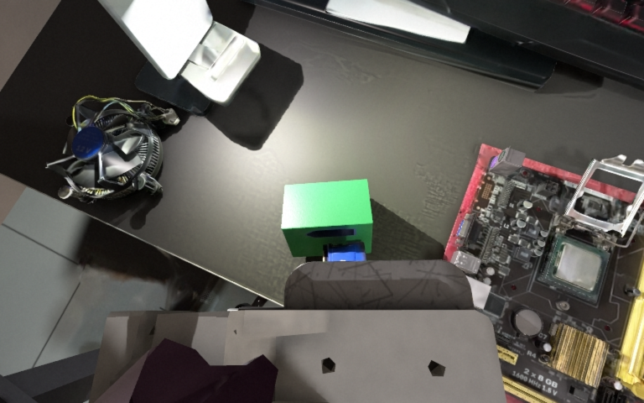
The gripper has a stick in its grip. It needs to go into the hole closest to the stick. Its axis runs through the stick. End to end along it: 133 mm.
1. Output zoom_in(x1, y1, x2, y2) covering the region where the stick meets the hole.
zoom_in(290, 180, 400, 290)
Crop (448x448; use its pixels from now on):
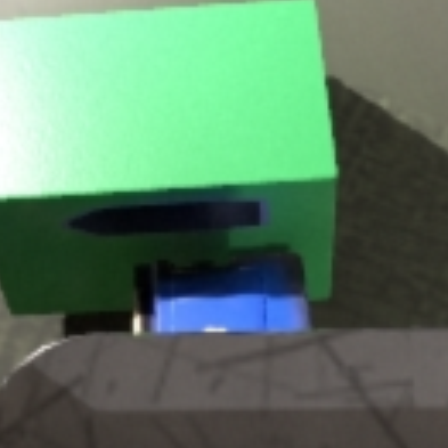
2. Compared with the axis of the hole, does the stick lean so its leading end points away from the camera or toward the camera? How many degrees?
away, 14 deg
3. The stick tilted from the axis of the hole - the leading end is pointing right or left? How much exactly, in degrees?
0 deg
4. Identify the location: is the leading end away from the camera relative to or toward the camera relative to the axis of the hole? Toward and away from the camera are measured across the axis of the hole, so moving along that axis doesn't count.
away
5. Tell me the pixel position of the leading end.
(216, 262)
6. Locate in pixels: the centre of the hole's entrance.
(163, 218)
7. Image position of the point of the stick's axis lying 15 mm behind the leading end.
(220, 321)
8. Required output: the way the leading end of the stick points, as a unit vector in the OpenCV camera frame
[0.01, -0.63, 0.78]
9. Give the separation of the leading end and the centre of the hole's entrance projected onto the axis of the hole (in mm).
3.1 mm
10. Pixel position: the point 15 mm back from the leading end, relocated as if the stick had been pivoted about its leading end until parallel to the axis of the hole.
(221, 332)
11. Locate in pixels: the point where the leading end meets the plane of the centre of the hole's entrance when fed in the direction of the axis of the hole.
(216, 248)
